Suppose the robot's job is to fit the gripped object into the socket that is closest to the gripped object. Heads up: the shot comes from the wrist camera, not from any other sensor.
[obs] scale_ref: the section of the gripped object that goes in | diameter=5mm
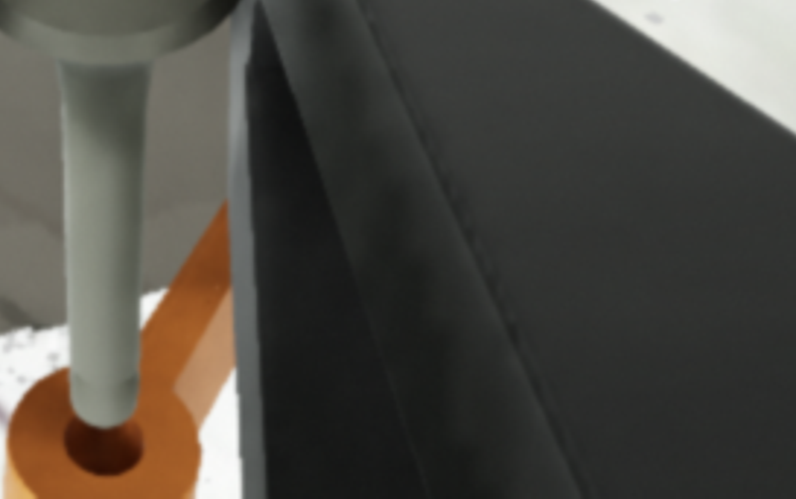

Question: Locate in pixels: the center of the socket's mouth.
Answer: (104, 441)
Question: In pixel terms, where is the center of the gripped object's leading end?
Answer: (104, 397)
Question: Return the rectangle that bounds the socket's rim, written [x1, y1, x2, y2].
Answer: [63, 407, 144, 476]
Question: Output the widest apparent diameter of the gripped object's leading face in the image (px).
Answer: 68 px
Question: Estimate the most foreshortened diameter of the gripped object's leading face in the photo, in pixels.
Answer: 61 px
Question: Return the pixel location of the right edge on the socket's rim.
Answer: (144, 447)
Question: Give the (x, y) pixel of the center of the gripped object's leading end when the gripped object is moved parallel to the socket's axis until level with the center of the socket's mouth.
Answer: (98, 446)
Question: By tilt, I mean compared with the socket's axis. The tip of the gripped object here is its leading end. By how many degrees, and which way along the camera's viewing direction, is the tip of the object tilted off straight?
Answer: 7.4° away from the camera
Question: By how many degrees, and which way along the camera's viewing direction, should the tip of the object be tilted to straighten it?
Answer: 7.4° toward the camera
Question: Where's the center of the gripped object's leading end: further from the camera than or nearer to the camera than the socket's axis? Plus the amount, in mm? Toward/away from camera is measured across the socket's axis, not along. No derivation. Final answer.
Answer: nearer, 1 mm
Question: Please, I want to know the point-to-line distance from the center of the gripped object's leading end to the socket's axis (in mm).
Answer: 1 mm
